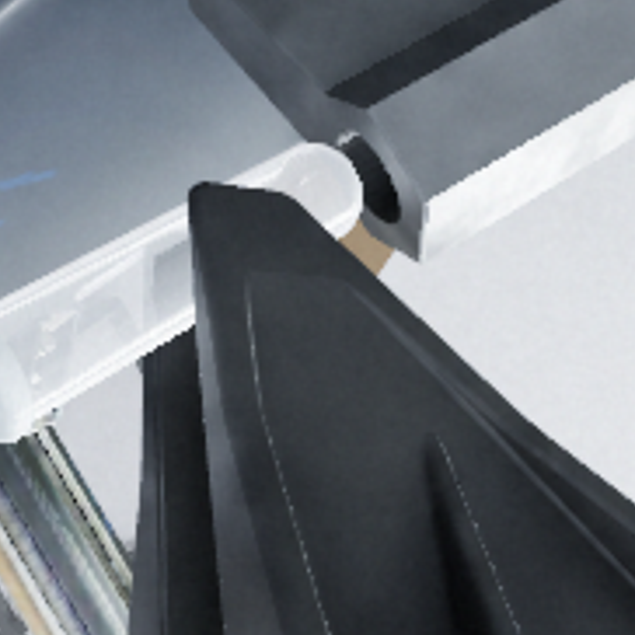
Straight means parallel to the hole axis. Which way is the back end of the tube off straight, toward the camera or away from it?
Toward the camera, by 19°.

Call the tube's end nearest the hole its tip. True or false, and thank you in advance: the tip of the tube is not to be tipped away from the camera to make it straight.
True

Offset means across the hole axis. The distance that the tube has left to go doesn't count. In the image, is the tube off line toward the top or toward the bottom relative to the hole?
Toward the top

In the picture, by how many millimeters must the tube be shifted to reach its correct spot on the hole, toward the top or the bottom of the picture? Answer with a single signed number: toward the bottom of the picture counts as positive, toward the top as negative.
+1.6 mm

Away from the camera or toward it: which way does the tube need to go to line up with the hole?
toward
